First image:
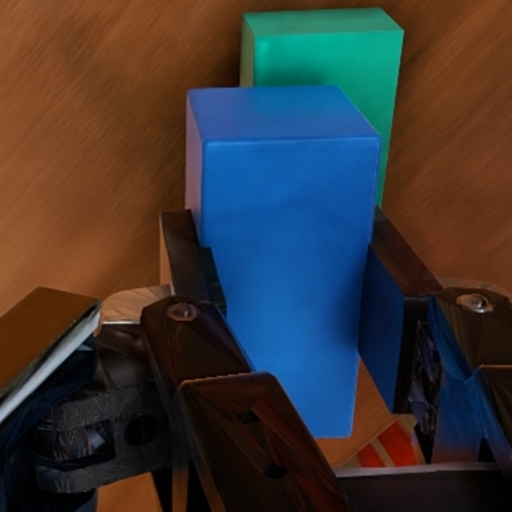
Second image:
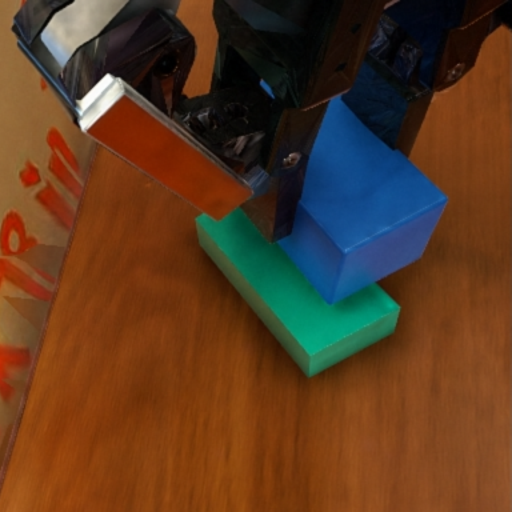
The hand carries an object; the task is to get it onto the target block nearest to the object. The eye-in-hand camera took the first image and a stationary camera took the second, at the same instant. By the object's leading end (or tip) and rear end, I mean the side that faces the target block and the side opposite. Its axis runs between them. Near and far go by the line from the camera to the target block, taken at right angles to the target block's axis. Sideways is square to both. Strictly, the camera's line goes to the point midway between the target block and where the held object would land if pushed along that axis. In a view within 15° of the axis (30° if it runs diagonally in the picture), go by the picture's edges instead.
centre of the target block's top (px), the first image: (317, 175)
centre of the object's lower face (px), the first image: (255, 226)
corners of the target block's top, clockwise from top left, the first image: (254, 35), (405, 29), (370, 295), (241, 300)
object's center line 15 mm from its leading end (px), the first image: (269, 261)
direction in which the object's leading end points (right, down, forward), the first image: [-0.01, -0.38, 0.93]
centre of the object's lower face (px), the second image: (310, 209)
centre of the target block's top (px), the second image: (288, 258)
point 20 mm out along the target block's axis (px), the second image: (289, 218)
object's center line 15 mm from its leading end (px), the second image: (316, 180)
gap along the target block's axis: 5.2 mm
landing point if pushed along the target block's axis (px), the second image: (310, 220)
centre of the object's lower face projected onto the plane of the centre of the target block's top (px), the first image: (251, 213)
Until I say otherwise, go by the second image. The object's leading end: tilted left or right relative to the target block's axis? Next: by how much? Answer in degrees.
left, 4°
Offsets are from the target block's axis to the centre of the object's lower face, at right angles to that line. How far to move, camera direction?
14.4 mm toward the camera.
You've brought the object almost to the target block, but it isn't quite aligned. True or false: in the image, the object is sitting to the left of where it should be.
False
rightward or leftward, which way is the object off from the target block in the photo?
rightward
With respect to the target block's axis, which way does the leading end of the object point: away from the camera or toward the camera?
away
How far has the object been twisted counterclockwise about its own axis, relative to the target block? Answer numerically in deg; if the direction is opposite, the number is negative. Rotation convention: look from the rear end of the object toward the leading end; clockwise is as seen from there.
-1
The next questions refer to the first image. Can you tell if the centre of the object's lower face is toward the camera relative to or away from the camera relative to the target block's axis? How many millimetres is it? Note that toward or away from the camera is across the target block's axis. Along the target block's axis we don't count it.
away, 2.6 mm
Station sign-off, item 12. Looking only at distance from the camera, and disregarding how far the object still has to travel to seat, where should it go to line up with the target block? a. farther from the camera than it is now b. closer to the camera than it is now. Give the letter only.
b
